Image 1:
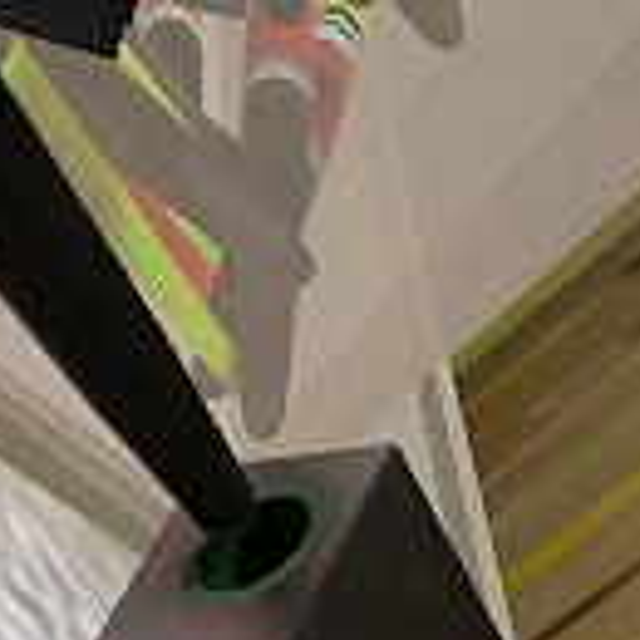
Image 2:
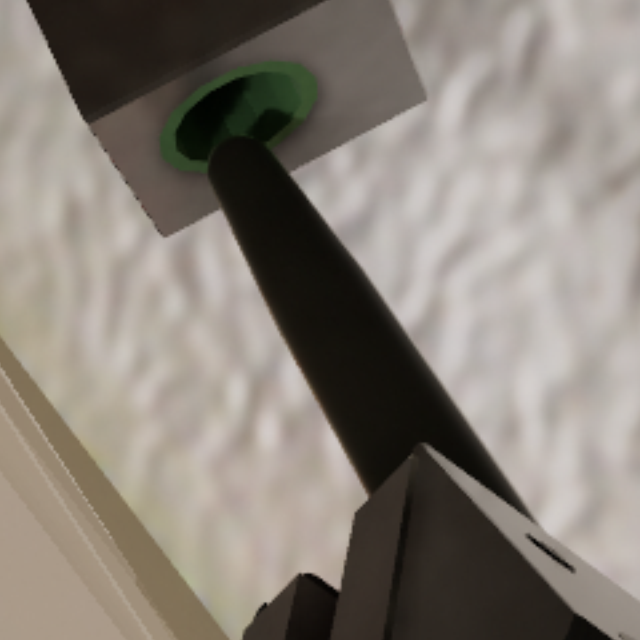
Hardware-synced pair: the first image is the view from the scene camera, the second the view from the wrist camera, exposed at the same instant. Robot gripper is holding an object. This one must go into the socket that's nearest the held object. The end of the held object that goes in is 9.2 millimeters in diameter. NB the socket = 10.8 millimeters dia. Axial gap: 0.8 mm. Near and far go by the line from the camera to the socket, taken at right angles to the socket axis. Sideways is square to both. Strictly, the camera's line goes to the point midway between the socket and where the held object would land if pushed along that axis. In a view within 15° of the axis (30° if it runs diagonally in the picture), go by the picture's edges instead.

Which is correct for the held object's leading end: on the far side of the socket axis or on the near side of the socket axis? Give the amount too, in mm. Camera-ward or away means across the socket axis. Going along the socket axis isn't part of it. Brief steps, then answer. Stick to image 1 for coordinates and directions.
Image 1: leading end at [236, 521], socket at [252, 543]
Image 2: leading end at [228, 148], socket at [239, 117]
Let g be the gap along the axis, d the offset away from image 1's camera, and s the offset to the right in image 1
s ≈ -0.1 mm
In image 1 it looks 2.1 mm out along the axis: 0.87 g + 0.5 d = 2.1
In image 2 it looks -1.8 mm across the axis (right is positive): -0.67 d - 0.74 s = -1.8
Solving: g = 0.8 mm, d = 2.8 mm
Answer: far side, 2.8 mm

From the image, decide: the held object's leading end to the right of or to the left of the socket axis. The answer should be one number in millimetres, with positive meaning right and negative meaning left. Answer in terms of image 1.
-0.1

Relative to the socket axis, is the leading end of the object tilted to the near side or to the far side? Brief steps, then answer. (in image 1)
If it were straight, the object would be seen about 61° from end-on
It's seen about 58° from end-on
Its rear end leans 61 - 58 = 3° to the near side, so its leading end points to the far side
Answer: far side
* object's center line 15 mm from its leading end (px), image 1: [126, 371]
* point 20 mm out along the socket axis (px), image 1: [109, 323]
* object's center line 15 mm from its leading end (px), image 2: [319, 296]
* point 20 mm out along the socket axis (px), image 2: [347, 327]
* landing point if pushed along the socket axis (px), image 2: [225, 141]
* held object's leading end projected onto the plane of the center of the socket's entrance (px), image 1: [241, 528]
